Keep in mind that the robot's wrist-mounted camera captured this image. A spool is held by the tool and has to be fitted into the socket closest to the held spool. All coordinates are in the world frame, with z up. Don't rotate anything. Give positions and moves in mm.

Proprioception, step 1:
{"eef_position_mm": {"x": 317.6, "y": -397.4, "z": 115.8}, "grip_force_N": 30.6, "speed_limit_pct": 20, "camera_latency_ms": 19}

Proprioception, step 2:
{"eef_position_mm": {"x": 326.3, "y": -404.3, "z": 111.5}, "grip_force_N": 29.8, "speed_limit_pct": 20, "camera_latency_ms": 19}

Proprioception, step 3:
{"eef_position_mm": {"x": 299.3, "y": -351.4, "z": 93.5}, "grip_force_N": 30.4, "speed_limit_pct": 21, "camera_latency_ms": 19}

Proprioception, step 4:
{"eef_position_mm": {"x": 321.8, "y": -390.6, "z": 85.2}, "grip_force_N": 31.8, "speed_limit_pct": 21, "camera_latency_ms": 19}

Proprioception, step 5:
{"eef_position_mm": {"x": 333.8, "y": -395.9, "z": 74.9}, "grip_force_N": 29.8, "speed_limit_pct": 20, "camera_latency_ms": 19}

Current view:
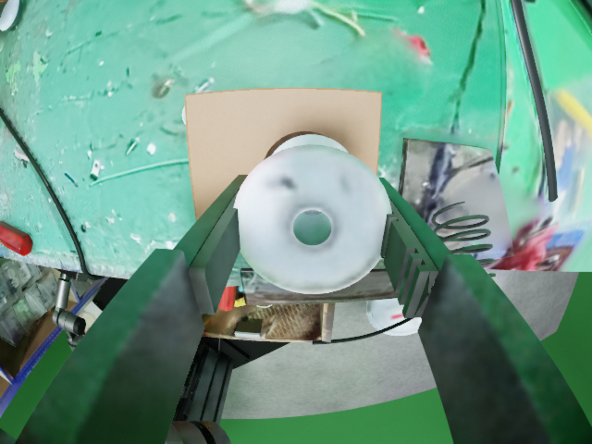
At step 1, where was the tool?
{"x": 317.6, "y": -397.4, "z": 115.8}
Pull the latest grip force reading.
29.8 N
